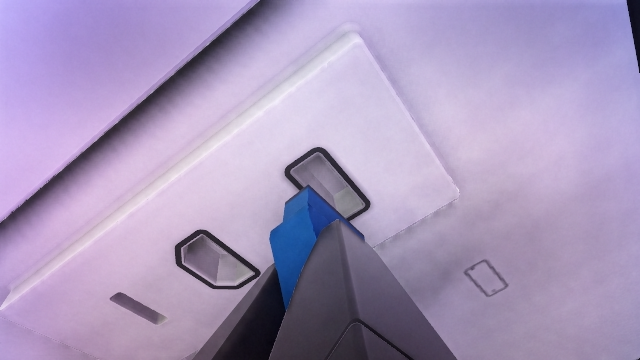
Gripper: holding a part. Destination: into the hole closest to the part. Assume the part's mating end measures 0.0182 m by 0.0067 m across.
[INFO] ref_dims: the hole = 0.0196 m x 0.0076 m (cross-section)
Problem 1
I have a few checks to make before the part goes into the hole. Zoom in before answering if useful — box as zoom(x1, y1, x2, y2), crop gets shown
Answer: zoom(240, 110, 400, 270)
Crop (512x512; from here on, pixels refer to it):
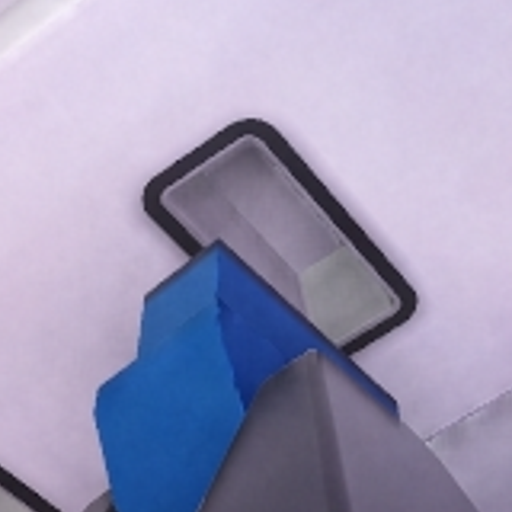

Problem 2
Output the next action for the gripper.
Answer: Swing the part's rear end 6° right and 4° to the far side, pivoting on its leading end. Roll it 6° clockwise, as seen from its rear end. Shift the part 0.23 cm right. Then guide it straight in.

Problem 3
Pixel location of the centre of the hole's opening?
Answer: (286, 254)

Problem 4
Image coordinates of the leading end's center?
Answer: (274, 350)

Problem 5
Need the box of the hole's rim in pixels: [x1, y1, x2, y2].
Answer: [164, 138, 397, 356]

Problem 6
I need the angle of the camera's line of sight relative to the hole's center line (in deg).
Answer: 37°

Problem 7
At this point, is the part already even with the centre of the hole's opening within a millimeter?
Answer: no

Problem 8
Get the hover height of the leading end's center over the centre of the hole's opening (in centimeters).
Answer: 1.00 cm

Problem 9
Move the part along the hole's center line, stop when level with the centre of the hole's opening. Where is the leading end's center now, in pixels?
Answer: (256, 262)
